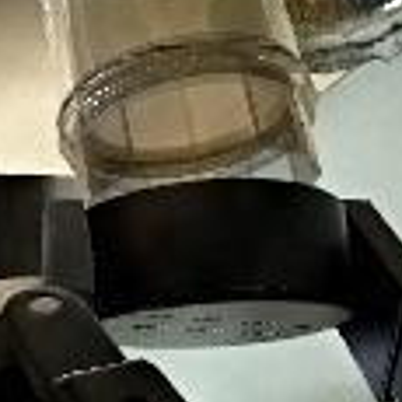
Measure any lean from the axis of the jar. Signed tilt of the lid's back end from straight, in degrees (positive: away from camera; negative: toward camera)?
+2.7°
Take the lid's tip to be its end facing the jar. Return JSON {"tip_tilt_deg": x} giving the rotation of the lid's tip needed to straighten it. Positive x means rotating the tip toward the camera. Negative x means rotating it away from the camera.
{"tip_tilt_deg": -2.7}
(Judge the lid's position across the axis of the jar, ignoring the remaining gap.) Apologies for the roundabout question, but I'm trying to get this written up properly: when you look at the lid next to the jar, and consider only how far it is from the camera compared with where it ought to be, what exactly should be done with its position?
Move it closer to the camera
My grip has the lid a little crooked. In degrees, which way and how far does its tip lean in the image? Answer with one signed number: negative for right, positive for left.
-6.7°
